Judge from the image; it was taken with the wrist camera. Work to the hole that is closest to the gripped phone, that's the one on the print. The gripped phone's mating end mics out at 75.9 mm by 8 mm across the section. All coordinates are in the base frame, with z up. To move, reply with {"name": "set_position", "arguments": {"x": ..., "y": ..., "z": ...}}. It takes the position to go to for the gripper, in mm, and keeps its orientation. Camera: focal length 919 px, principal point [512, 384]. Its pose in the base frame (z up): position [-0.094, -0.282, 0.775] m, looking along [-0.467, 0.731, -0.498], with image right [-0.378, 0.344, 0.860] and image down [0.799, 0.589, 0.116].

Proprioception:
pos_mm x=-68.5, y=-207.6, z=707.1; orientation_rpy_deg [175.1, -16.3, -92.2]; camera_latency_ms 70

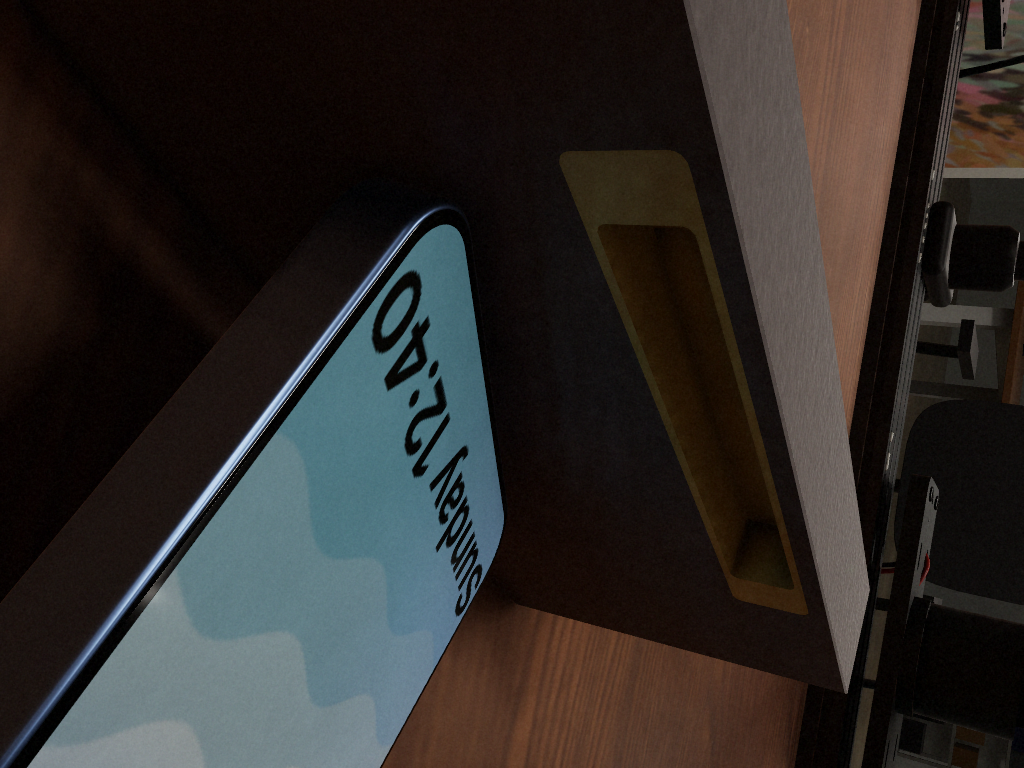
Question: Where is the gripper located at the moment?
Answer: x=-68.5, y=-207.6, z=707.1
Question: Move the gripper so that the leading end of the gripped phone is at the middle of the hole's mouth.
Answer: {"name": "set_position", "arguments": {"x": -74.8, "y": -190.5, "z": 733.5}}
